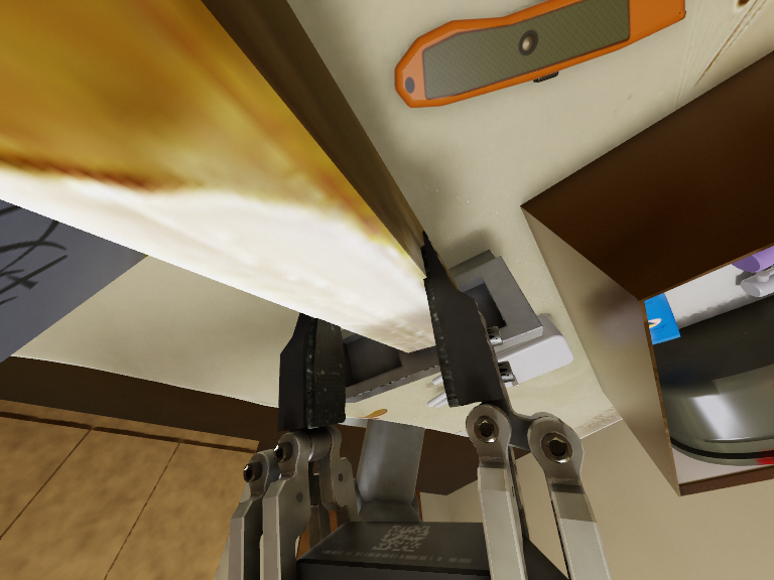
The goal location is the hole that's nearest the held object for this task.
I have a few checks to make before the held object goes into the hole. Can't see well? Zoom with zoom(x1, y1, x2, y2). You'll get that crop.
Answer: zoom(250, 130, 590, 470)
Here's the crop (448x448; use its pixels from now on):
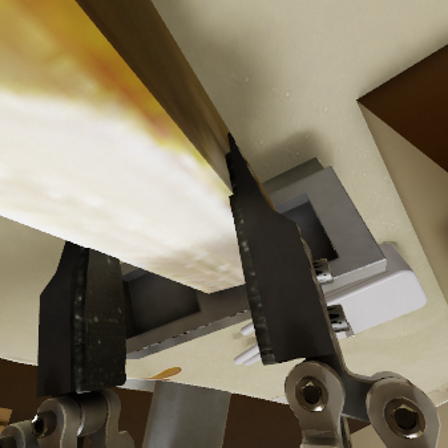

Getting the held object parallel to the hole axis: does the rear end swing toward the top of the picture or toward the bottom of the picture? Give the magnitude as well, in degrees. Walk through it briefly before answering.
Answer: Leading end at [241, 250]
50 mm back along its center line: [206, 220]
If it were straight, that would be at [203, 219]
The difference has a component of 1.4 px toward the bottom of the picture
At about 2.27 px/mm, that's 1.4 / 2.27 = 0.6 mm
Its rear end leans asin(0.6 / 50) = 1° that way, so its leading end points toward the top of the picture
Answer: up, 1°

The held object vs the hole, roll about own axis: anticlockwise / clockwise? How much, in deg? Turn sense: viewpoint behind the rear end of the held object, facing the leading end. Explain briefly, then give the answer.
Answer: Across its leading end, its midline runs from [202, 262] to [284, 237]
Matched to the hole, that would run from [203, 266] to [283, 232]
So it's rolled about 6° clockwise
Answer: clockwise, 6°

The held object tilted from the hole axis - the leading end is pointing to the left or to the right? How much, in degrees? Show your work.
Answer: Leading end at [241, 250]
50 mm back along its center line: [206, 220]
If it were straight, that would be at [203, 219]
The difference has a component of 2.4 px to the right
At about 2.29 px/mm, that's 2.4 / 2.29 = 1.0 mm
Its rear end leans asin(1.0 / 50) = 1° that way, so its leading end points to the left
Answer: left, 1°

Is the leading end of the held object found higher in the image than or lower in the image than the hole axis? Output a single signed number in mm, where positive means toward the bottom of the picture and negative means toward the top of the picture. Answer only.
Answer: 2.7

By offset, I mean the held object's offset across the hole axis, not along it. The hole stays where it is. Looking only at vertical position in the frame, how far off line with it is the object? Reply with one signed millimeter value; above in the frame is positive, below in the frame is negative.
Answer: -2.7 mm

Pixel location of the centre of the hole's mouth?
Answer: [275, 242]

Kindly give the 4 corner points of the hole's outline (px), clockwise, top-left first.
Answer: [222, 230], [305, 192], [339, 257], [244, 294]

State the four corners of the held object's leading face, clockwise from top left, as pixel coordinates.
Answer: [196, 233], [274, 206], [295, 270], [208, 293]

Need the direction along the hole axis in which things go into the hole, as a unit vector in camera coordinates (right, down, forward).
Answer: [0.46, 0.35, 0.82]

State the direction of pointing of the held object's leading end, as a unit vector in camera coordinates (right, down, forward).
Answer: [0.44, 0.34, 0.83]

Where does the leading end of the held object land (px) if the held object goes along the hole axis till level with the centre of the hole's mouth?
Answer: [244, 251]
